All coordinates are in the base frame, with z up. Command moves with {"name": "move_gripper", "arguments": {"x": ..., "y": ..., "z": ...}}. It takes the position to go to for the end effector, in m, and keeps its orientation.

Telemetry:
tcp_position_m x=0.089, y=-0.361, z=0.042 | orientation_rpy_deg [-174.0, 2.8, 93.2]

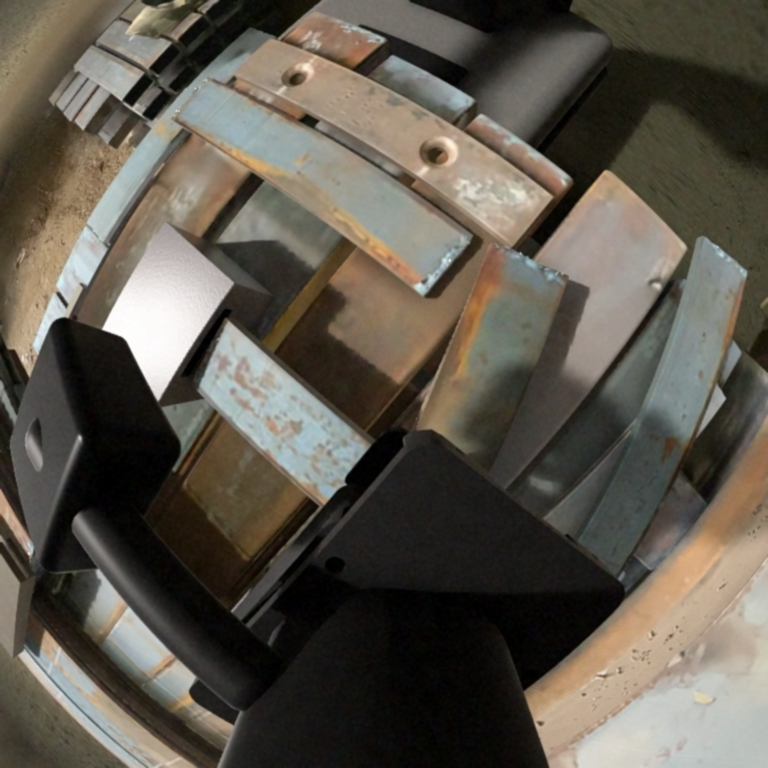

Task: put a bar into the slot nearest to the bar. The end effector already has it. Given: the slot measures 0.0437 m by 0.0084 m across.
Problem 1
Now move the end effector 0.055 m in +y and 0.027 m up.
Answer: {"name": "move_gripper", "arguments": {"x": 0.089, "y": -0.306, "z": 0.069}}
